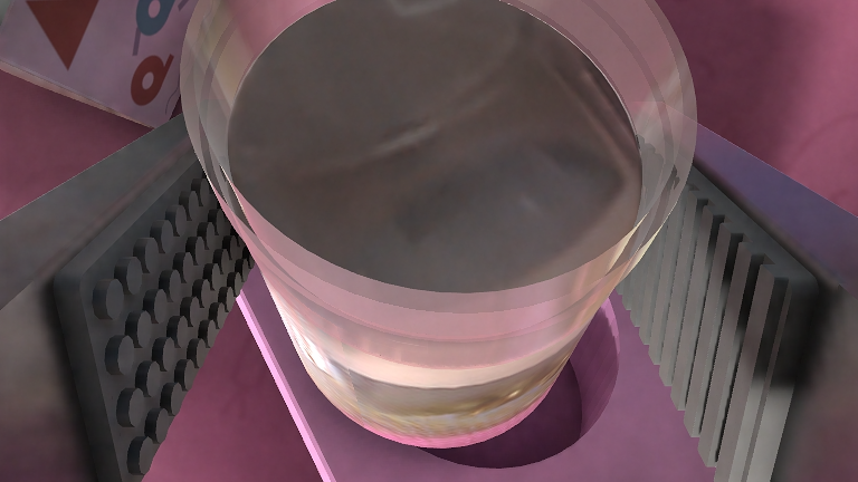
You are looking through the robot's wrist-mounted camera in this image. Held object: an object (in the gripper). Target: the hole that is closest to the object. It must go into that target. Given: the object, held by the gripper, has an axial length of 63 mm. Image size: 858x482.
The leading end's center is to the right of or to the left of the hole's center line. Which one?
left
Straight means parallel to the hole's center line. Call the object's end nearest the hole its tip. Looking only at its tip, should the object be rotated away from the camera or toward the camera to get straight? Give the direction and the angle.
Toward the camera, 5.9°
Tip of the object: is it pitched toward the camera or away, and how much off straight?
Away, 5.9°
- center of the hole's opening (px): (476, 318)
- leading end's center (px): (427, 297)
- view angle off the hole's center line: 28.0 deg
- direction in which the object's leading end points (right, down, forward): [-0.02, 0.47, 0.88]
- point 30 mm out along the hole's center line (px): (491, 229)
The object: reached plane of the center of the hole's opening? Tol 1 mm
no
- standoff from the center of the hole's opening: 7.5 mm
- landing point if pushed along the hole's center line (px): (426, 316)
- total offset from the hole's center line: 9.6 mm
